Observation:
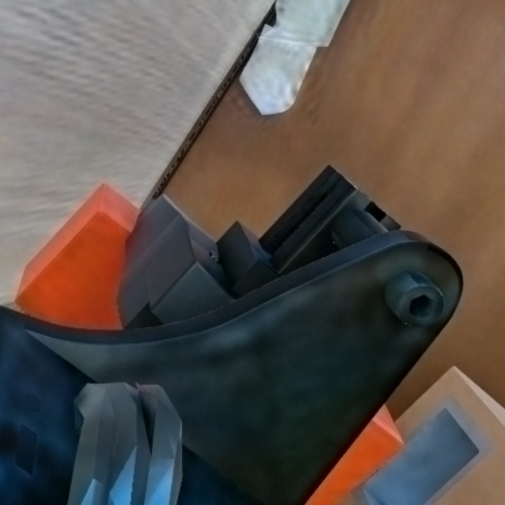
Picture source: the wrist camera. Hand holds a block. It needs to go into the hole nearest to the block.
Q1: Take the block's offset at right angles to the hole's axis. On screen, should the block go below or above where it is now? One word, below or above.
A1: above
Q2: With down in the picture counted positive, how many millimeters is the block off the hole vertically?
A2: 8 mm
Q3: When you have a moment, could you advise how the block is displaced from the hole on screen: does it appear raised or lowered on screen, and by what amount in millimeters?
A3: Lowered, 8 mm
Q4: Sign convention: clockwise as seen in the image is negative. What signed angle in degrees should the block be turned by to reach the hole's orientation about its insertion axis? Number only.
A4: 7
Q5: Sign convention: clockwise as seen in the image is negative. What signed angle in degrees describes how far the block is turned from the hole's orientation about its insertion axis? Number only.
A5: -7
